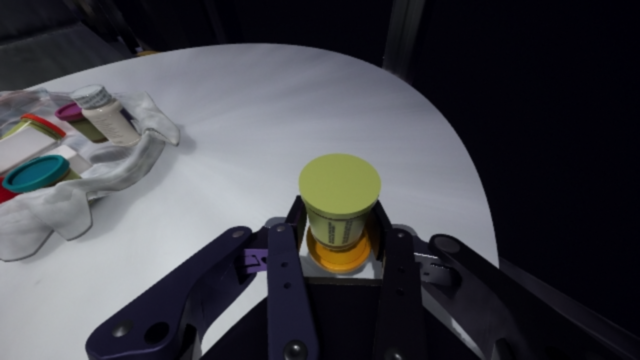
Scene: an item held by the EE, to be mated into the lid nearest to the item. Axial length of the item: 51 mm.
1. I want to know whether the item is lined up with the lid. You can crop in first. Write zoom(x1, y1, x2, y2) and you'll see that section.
zoom(270, 150, 400, 280)
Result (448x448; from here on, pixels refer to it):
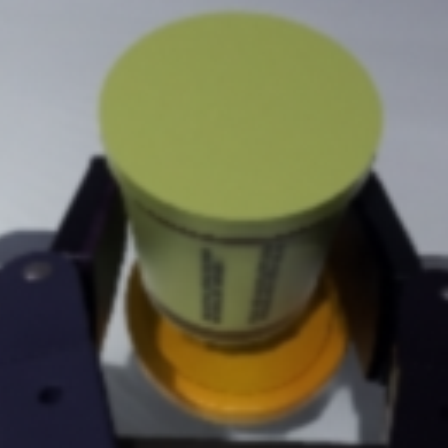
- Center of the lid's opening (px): (237, 295)

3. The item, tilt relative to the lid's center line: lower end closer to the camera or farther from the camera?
Closer

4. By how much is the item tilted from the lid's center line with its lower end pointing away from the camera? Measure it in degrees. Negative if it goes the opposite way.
-2
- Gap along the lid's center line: 8.2 mm

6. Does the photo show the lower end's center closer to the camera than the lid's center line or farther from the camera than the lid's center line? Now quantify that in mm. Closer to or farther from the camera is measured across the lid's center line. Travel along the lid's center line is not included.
3.3 mm farther

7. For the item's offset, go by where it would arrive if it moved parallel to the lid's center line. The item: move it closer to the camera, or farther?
Closer

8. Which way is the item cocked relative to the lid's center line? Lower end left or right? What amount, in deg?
1° left
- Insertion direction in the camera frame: [0.05, 0.66, 0.75]
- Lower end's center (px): (227, 263)
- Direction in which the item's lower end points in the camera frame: [0.03, 0.68, 0.73]
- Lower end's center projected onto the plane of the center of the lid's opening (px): (227, 281)
